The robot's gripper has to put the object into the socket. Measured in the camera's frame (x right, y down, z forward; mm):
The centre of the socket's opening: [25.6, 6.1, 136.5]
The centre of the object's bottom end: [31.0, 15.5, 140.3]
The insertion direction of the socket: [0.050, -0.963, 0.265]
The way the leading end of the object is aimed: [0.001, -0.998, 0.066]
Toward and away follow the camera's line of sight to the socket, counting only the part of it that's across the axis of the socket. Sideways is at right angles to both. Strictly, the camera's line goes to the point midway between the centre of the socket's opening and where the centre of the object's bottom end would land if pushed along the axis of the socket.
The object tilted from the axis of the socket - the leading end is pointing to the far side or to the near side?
Near side
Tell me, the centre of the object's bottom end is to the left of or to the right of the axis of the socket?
Right
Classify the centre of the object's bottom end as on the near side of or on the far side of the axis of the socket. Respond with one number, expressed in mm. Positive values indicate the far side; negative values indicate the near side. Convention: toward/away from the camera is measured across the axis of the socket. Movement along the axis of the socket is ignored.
+7
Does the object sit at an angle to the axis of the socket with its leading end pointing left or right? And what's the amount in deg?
0°
